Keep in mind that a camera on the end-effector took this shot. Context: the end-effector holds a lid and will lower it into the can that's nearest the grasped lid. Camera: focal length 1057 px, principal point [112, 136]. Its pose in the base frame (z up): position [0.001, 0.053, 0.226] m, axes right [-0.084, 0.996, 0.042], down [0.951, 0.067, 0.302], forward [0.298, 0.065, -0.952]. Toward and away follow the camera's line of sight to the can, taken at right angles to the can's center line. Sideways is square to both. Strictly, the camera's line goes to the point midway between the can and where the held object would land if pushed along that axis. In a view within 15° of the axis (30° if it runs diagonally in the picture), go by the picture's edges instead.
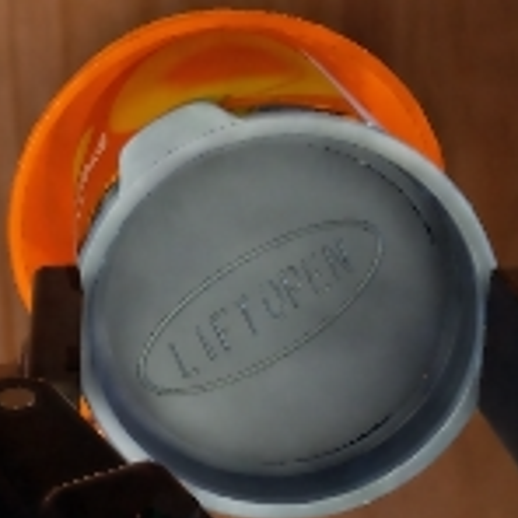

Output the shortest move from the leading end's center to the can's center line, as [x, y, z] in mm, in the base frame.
[0.5, 0.0, 0.0]

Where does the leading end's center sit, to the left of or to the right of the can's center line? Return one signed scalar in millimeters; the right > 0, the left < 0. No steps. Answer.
0.2

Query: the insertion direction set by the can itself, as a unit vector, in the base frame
[0.00, 0.00, -1.00]

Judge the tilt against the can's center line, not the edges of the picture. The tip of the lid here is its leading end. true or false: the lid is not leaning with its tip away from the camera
false

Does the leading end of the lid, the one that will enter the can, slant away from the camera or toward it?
away

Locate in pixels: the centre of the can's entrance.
[261, 275]

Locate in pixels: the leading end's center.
[274, 305]

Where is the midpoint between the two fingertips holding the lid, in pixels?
[272, 300]

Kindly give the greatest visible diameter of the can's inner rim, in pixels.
360

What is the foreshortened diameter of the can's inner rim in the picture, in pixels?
320

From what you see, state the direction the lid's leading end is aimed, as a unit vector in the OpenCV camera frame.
[-0.03, -0.20, 0.98]

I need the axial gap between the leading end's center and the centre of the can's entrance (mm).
12.2

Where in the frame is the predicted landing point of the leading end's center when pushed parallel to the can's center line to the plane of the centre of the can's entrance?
[261, 273]

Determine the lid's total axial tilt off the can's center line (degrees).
5.9
